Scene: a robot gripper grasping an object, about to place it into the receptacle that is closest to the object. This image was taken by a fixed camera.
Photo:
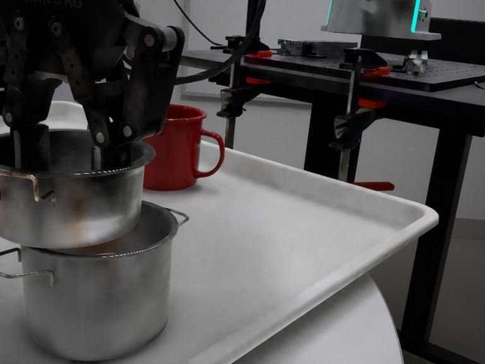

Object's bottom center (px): (67, 221)
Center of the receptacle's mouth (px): (99, 222)
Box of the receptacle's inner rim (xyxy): [20, 197, 172, 254]
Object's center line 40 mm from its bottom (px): (66, 156)
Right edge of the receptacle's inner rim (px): (172, 219)
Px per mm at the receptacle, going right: 1.7
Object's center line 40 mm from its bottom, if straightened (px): (65, 156)
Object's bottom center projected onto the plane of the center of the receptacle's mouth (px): (67, 223)
